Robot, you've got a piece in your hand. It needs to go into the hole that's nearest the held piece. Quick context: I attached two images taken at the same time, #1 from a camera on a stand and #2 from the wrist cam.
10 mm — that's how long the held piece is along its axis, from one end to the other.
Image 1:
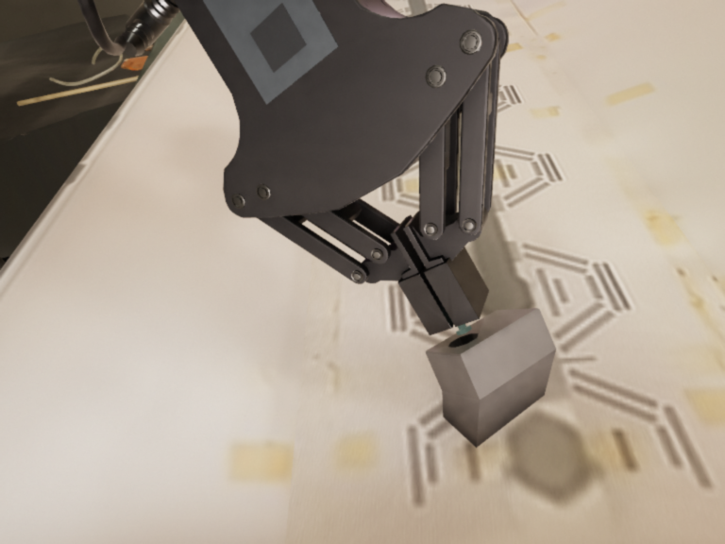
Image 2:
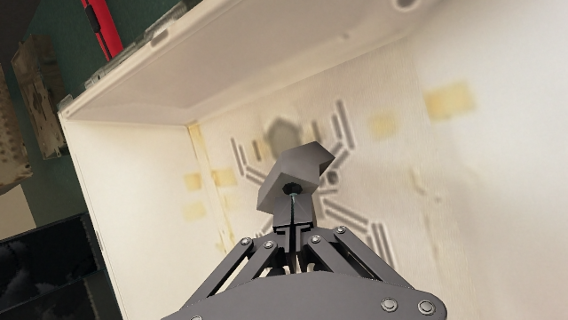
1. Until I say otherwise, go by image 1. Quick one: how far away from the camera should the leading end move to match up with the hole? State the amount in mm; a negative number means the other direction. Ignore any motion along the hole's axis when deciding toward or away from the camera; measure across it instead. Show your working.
Image 1: leading end at (465, 333), hole at (463, 340)
Image 2: leading end at (293, 195), hole at (292, 189)
Let g be the gap along the axis, d the offset away from image 1's camera, and s the offset to the right in image 1
s ≈ 1.4 mm
In image 1 it looks 1.7 mm out along the axis: 0.96 g + 0.26 d = 1.7
In image 2 it looks 0.4 mm across the axis (right is positive): 0.58 d - 0.82 s = 0.4
Solving: g = 1.0 mm, d = 2.7 mm
=> -2.7
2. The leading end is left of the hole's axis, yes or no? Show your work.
Leading end at (465, 333), hole at (463, 340)
Gap along the axis ≈ 1.0 mm
Pushed straight in, it lands at (466, 336)
Its miss has a component of 4.7 px right
Scale that way ≈ 3.39 px/mm
Offset = 4.7 / 3.39 = 1.4 mm
=> No
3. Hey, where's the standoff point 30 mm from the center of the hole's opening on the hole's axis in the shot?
(423, 247)
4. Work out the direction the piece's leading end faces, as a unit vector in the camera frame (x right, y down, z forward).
[0.44, 0.89, -0.09]
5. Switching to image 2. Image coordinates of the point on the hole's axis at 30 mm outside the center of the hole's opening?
(290, 244)
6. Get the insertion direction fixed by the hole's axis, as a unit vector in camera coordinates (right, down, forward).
[0.04, -0.69, 0.72]
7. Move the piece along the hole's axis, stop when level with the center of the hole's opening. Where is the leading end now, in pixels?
(293, 193)
